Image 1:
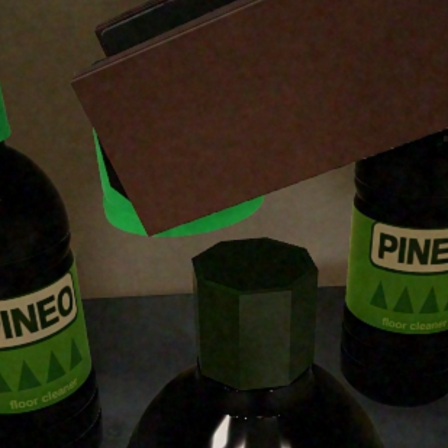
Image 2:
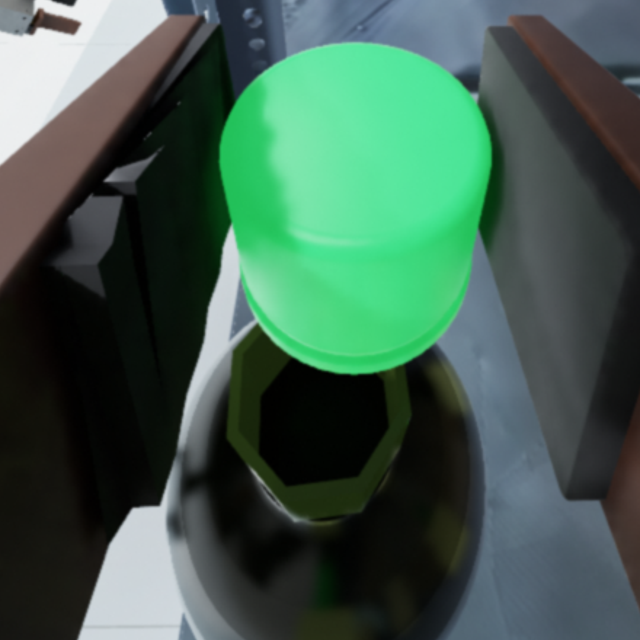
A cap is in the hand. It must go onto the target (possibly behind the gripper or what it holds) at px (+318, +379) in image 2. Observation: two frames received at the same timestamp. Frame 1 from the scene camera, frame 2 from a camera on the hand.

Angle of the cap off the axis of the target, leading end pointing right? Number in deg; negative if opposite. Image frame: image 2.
0

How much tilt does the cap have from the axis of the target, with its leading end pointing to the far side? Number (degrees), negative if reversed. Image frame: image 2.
-3

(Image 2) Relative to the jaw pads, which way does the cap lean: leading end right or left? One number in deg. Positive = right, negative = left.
0

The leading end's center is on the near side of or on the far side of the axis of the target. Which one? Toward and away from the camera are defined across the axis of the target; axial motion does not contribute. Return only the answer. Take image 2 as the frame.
far side

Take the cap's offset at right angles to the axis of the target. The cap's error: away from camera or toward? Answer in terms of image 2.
Away from the camera.
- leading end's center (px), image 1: [184, 202]
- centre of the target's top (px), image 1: [252, 263]
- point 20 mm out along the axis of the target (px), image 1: [251, 163]
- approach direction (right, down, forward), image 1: [0.04, 0.85, 0.53]
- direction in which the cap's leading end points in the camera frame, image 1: [0.10, 0.84, 0.54]
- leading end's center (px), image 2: [355, 247]
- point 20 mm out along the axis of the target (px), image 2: [311, 325]
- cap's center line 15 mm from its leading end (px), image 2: [356, 181]
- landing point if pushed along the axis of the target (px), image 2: [355, 282]
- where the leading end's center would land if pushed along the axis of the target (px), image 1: [188, 256]

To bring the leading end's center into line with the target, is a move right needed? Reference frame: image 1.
yes

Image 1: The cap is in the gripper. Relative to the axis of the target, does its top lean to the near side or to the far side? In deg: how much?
near side, 1 degree
